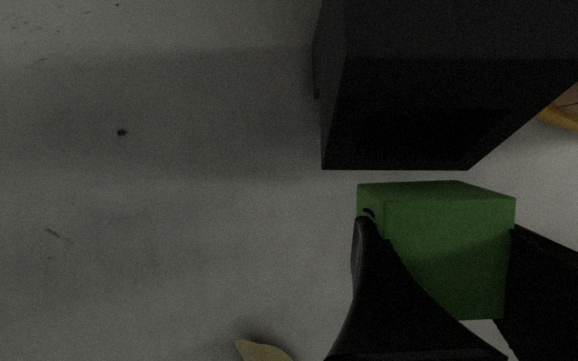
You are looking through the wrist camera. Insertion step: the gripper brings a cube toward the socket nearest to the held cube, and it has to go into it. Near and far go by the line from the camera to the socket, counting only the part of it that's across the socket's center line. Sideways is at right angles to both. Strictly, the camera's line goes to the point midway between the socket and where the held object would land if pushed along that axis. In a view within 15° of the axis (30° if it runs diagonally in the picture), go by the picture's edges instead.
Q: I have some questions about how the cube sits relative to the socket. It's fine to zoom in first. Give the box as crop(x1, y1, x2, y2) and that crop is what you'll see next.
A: crop(248, 31, 578, 361)
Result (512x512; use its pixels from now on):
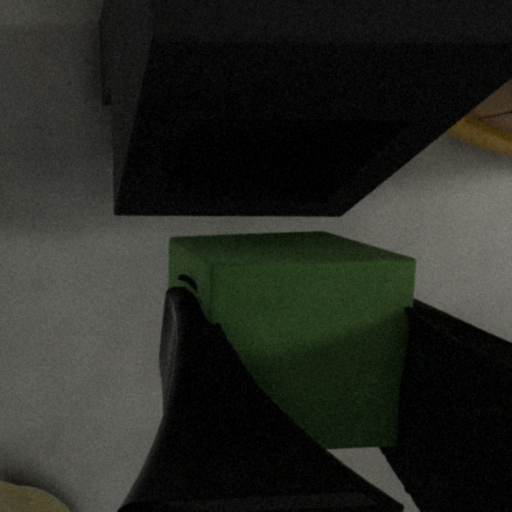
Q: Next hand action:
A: Swing the cube's back end 8° right and 26° to the near side, pivoting on its leading end. Then slide it straight in.
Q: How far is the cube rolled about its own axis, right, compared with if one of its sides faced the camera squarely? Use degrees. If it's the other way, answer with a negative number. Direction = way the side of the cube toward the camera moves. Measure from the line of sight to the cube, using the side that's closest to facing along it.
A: +22
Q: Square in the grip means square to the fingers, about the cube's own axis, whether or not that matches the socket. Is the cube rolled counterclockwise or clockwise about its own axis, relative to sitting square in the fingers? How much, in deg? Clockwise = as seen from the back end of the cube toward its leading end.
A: 0°
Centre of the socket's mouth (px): [268, 166]
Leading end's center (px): [276, 244]
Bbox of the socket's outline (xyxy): [159, 118, 415, 202]
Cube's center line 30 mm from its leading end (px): [273, 392]
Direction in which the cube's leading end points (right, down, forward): [-0.03, -0.99, -0.13]
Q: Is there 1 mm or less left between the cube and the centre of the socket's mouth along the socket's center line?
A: No
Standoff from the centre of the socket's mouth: 16.4 mm
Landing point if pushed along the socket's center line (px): [267, 167]
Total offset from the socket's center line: 0.6 mm
